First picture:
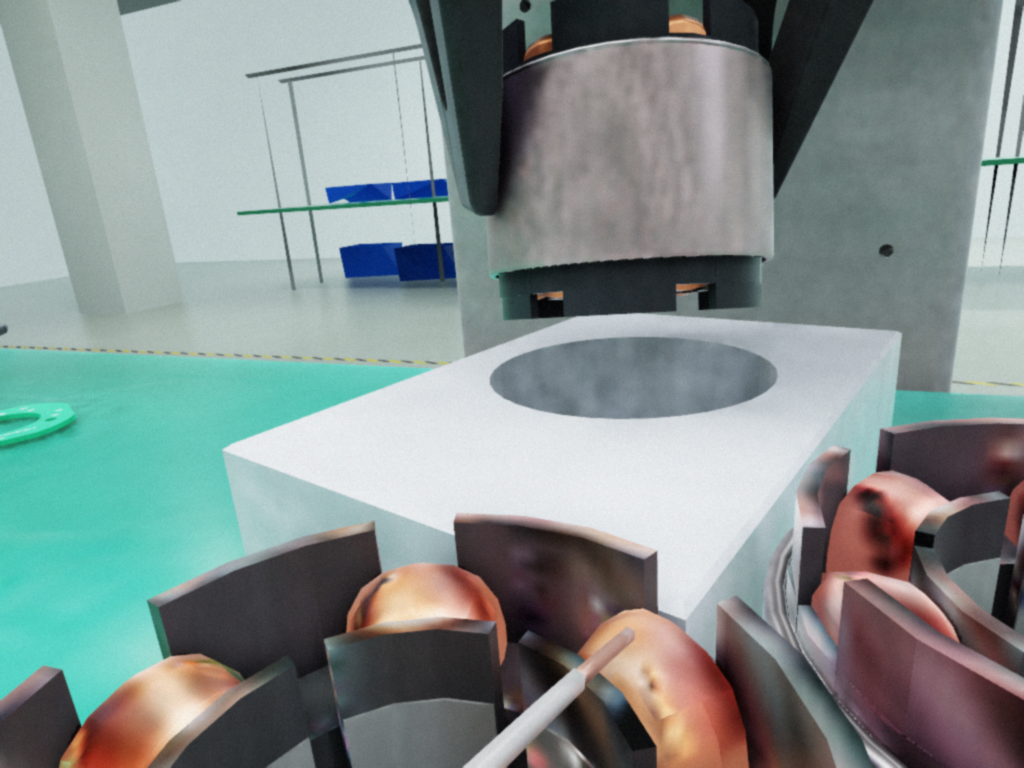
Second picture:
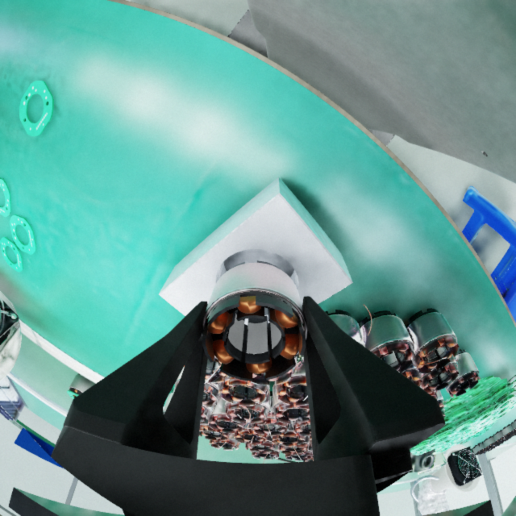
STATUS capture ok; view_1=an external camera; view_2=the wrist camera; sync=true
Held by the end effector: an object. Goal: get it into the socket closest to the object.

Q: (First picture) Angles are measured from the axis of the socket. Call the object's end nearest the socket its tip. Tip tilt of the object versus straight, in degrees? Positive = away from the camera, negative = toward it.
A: -12°
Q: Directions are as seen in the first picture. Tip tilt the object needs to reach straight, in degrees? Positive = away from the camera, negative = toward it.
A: +12°
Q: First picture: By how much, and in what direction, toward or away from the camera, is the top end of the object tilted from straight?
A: 12° away from the camera
